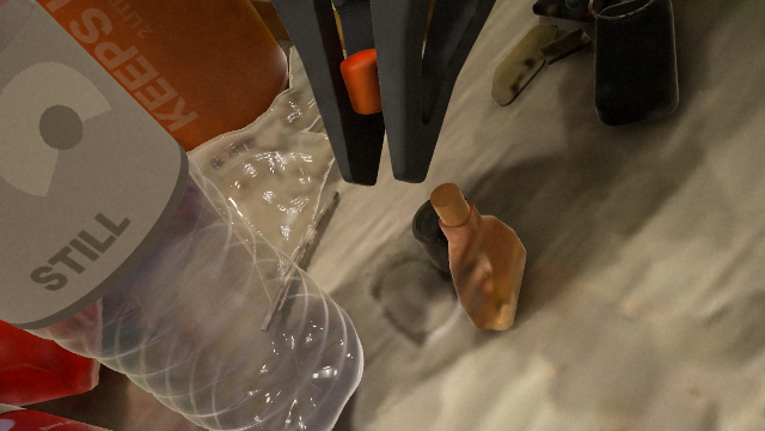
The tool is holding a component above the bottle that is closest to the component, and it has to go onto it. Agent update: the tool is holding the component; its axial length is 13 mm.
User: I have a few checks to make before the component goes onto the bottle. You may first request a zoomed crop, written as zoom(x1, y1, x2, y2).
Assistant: zoom(300, 20, 510, 230)
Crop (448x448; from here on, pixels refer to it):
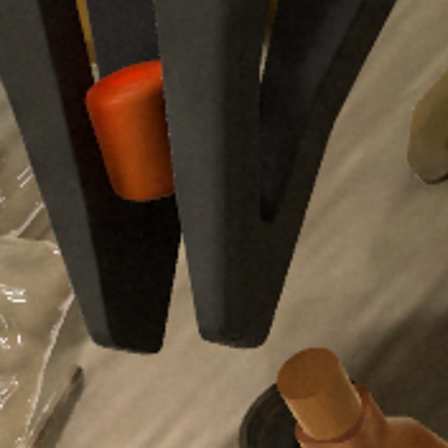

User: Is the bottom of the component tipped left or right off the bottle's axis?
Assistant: left

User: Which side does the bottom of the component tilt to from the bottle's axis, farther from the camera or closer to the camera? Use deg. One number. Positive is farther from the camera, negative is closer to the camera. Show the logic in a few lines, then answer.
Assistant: If it were straight, the component would be seen about 57° from end-on
It's seen about 70° from end-on
Its rear end leans 70 - 57 = 13° farther from the camera, so its bottom points closer to the camera
Answer: -13

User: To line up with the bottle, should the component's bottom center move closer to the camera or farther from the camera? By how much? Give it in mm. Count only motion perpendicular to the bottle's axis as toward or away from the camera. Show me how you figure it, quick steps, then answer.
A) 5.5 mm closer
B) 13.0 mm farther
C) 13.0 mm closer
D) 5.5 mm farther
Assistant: Bottom at (164, 180), bottle at (307, 373)
Gap along the axis ≈ 35.4 mm
Pushed straight on, it lands at (276, 360)
Its miss has a component of 26.7 px farther from the camera
Scale that way ≈ 4.85 px/mm
Offset = 26.7 / 4.85 = 5.5 mm
Answer: A

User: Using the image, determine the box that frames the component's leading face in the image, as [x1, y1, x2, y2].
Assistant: [115, 157, 212, 204]

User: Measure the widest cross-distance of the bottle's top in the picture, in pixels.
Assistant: 67

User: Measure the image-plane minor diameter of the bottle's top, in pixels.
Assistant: 46

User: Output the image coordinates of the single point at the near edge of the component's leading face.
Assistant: (176, 196)

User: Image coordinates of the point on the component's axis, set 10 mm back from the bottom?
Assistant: (139, 104)

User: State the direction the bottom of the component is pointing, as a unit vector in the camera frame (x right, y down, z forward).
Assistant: [0.29, 0.81, 0.51]

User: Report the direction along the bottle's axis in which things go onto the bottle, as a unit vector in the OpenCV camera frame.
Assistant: [0.45, 0.60, 0.67]

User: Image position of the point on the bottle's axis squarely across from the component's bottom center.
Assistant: (196, 189)
